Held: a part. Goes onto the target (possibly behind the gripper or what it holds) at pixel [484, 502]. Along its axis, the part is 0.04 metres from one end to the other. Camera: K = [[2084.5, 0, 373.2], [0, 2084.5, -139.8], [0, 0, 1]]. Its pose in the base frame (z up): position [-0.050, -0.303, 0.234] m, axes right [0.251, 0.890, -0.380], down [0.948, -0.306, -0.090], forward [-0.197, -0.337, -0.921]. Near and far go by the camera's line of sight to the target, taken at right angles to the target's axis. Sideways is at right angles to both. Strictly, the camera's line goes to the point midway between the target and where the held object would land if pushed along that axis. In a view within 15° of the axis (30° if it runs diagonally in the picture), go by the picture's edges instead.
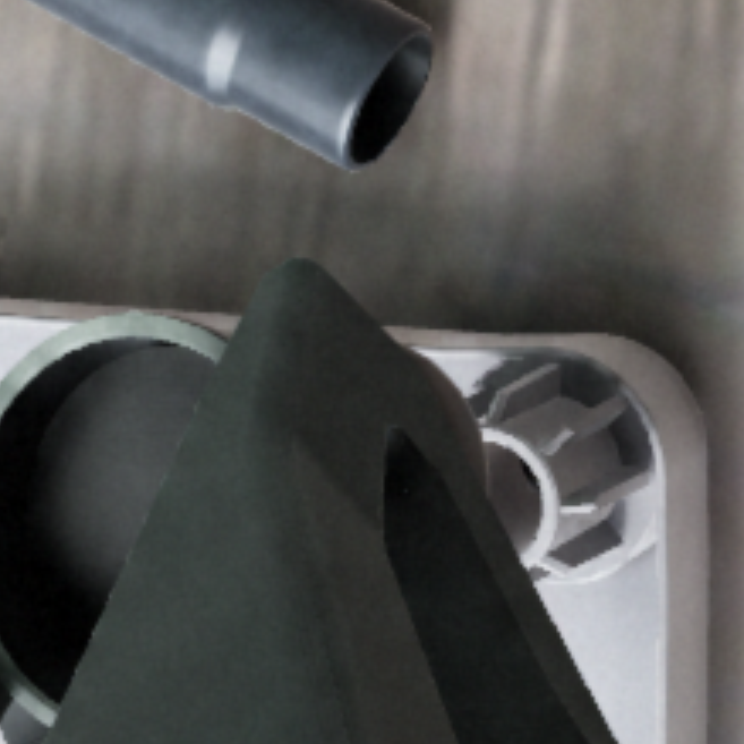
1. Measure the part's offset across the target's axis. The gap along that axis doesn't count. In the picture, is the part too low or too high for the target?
It's too high in the picture.
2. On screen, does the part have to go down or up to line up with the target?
Down
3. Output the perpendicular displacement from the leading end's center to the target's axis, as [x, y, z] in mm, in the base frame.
[7.5, -2.2, 0.0]
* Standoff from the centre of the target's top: 29.5 mm
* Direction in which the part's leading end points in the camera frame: [0.38, 0.18, 0.91]
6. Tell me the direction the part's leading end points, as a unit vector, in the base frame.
[0.09, -0.02, -1.00]
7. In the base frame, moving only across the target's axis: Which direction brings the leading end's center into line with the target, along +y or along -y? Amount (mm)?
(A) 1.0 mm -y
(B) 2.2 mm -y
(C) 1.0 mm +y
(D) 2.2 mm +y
B
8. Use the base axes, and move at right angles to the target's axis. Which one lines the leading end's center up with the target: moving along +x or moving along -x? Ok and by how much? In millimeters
7.5 mm +x
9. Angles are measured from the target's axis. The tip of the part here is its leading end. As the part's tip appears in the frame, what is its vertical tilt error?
Tip tilted down
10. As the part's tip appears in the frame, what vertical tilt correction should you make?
Tip tilted up
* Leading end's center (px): (366,474)
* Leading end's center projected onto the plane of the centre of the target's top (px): (484,418)
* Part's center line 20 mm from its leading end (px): (261,499)
